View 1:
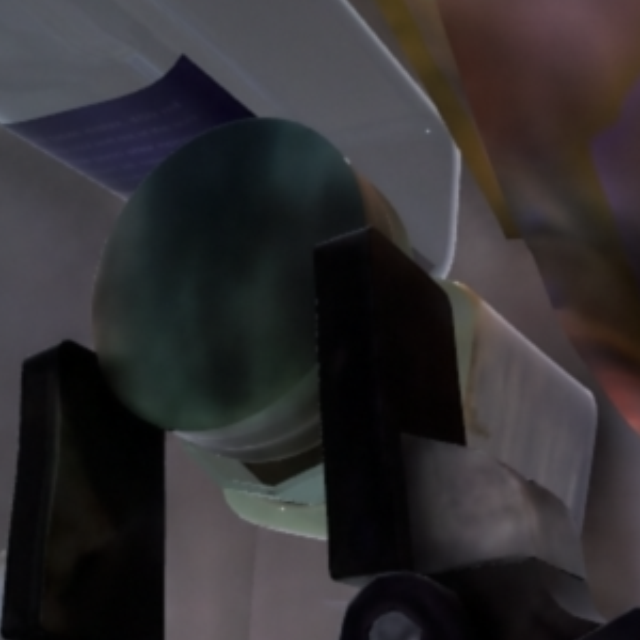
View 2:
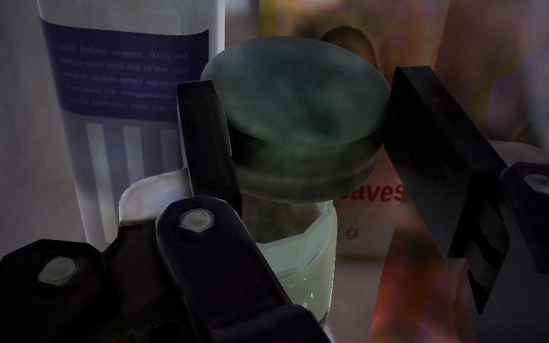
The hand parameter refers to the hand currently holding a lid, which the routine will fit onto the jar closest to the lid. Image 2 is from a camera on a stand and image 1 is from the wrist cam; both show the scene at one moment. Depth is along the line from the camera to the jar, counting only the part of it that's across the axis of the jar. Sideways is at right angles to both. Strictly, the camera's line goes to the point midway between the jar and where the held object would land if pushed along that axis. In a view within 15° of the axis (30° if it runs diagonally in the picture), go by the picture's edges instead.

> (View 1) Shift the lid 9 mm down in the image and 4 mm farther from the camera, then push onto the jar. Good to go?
Not yet. Swing the lid's rear end 3° down in the image, pivoting on its leading end. Then make that move, and slide it straight on.
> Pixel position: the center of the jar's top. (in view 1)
(269, 370)
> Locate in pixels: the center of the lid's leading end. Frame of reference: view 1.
(274, 308)
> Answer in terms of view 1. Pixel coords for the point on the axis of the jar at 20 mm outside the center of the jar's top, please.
(190, 336)
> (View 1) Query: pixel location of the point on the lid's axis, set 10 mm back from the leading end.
(236, 283)
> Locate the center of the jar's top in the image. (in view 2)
(256, 185)
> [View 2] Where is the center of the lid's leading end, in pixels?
(288, 138)
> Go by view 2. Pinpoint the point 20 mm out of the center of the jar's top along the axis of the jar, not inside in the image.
(260, 122)
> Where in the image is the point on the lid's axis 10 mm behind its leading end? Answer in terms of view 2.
(293, 104)
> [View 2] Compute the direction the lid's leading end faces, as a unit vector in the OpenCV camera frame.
[-0.09, 0.75, 0.65]
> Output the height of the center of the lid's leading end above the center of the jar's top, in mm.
10
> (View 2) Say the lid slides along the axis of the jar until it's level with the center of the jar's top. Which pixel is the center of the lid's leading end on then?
(285, 169)
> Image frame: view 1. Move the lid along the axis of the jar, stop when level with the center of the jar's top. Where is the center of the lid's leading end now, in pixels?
(311, 328)
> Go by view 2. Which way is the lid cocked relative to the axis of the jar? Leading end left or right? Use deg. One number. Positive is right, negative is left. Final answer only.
-1
